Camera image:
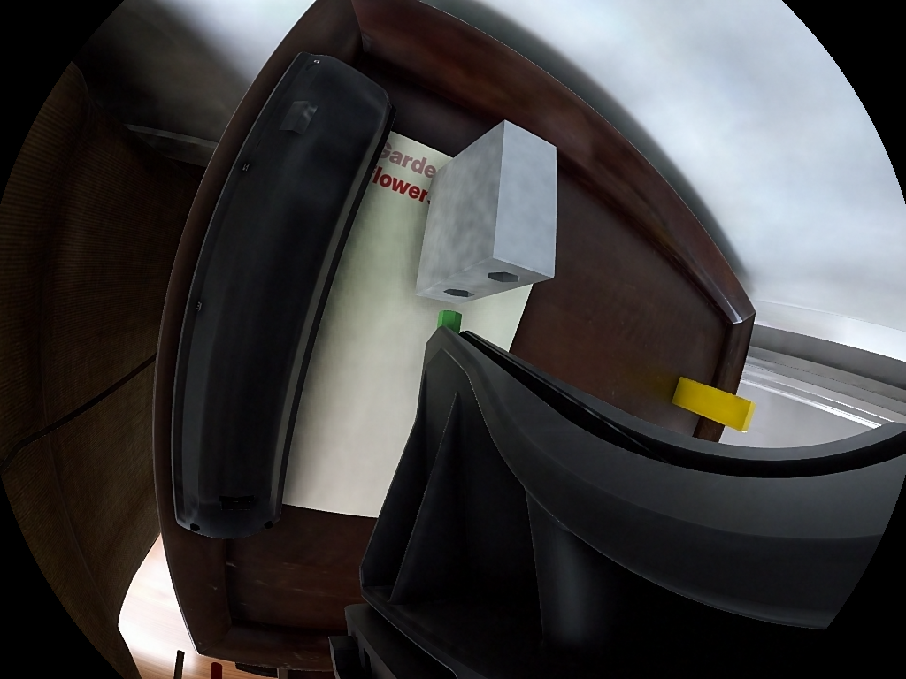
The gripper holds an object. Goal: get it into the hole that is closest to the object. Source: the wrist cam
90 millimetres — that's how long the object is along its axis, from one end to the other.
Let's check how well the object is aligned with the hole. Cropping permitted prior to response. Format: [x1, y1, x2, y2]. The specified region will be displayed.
[390, 250, 490, 350]
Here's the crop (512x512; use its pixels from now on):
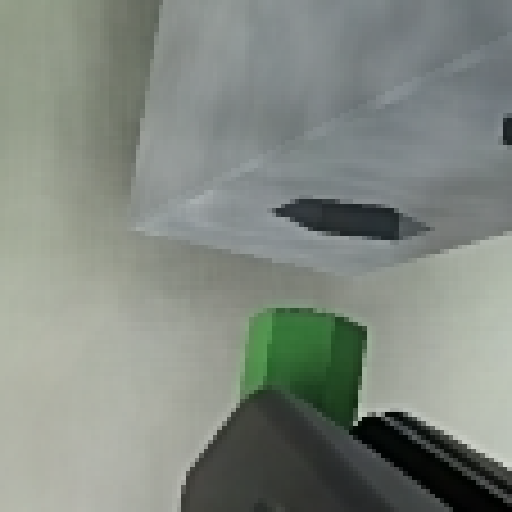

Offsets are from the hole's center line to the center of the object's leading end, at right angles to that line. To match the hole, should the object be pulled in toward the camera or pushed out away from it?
Pushed out

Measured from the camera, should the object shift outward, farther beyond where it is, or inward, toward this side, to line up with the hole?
Outward
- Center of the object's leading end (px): [309, 318]
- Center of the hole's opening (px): [351, 220]
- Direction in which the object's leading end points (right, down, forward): [0.13, -0.98, 0.12]
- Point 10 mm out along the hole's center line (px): [333, 362]
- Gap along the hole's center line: 8 mm
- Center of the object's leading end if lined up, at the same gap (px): [337, 331]
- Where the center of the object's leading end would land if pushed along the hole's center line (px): [324, 204]
